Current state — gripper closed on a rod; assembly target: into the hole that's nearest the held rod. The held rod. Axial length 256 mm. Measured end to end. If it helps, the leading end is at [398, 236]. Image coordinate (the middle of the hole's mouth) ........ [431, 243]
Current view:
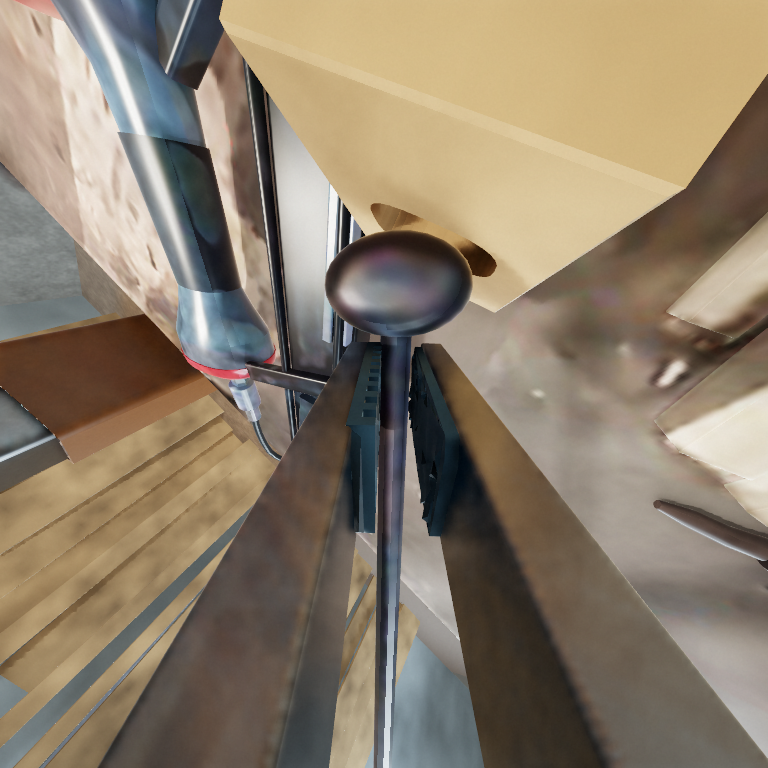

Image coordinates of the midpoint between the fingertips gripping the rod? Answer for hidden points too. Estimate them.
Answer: [394, 380]

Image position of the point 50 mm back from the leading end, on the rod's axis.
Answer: [392, 414]

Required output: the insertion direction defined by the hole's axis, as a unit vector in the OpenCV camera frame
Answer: [0.45, -0.86, -0.24]

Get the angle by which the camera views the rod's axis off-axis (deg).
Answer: 72 degrees

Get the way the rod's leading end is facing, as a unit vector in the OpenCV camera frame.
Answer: [0.02, -0.97, -0.24]

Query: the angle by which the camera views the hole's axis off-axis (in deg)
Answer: 72 degrees

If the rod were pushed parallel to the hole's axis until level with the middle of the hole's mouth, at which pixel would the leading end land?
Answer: [407, 215]

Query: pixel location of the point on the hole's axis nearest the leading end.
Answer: [422, 261]

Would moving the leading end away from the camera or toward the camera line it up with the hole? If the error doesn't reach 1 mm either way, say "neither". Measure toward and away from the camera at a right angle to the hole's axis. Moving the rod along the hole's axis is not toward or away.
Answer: away

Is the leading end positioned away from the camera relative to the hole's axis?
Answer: no

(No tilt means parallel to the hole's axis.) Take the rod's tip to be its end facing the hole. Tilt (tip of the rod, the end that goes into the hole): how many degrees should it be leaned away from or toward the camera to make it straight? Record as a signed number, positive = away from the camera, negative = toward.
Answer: -3°

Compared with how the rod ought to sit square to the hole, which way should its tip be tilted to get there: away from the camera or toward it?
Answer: Toward it

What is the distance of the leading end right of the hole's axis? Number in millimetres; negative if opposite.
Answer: -9.2

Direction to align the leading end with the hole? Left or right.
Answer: right

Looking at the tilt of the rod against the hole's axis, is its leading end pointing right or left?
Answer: left

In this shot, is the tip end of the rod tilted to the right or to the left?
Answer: It's tilted to the left.

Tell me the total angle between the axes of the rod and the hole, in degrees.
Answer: 25 degrees
